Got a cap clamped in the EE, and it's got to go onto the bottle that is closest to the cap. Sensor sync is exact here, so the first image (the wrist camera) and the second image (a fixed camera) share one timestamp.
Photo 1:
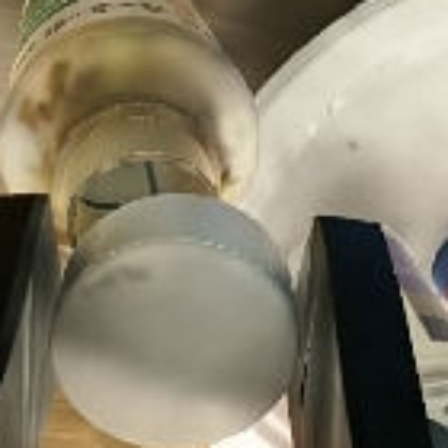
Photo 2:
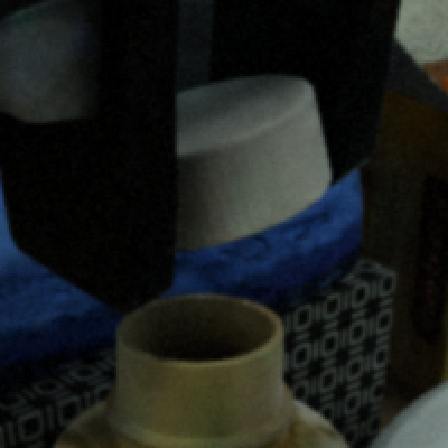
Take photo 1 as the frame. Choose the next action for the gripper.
Tilt the cap's tail end 7.5 degrees to the right and 10.4 degrees further from the camera, pivoting on its leading end. Shift the cap 1.9 mm to the left and 1.1 mm nearer to the camera. Then guide it straight on.
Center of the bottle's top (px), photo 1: [144, 224]
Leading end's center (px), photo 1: [176, 302]
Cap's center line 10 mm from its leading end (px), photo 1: [175, 349]
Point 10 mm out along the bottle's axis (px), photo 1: [153, 268]
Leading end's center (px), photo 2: [215, 204]
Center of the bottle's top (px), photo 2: [198, 326]
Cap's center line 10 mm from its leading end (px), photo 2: [197, 124]
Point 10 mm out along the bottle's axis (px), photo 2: [199, 254]
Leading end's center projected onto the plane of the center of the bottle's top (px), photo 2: [213, 323]
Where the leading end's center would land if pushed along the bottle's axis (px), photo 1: [159, 228]

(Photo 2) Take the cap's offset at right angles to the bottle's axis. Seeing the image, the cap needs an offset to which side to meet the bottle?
The left

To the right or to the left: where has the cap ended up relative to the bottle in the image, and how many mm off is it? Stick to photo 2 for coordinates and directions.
To the right, 1.9 mm
